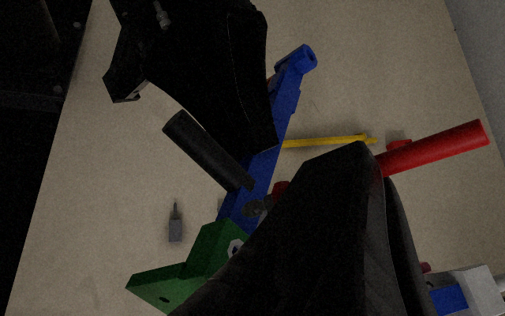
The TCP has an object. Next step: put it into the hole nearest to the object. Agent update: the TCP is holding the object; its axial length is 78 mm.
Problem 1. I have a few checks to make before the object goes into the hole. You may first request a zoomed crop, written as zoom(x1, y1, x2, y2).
zoom(170, 160, 300, 290)
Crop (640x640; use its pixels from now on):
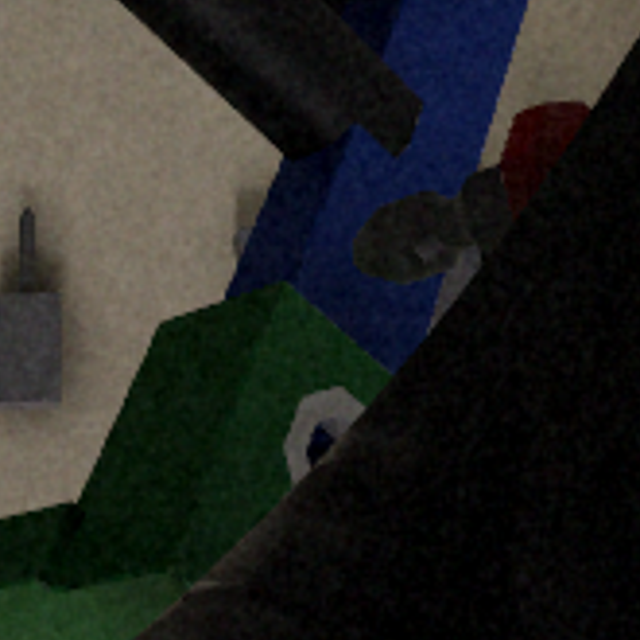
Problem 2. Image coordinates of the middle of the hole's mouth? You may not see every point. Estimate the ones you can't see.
(337,459)
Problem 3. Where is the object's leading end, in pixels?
(364,254)
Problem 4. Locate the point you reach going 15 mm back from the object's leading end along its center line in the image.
(514,203)
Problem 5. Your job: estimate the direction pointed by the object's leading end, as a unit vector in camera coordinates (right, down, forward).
[-0.72, 0.33, 0.61]
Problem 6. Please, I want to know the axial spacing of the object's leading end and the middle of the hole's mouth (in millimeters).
13.1 mm
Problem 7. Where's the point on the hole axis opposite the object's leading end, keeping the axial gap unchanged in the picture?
(457,433)
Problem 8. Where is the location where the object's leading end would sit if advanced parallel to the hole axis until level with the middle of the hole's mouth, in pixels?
(249,292)
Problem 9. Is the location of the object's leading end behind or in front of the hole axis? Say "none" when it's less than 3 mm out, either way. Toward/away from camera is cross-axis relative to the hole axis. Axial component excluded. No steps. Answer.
in front
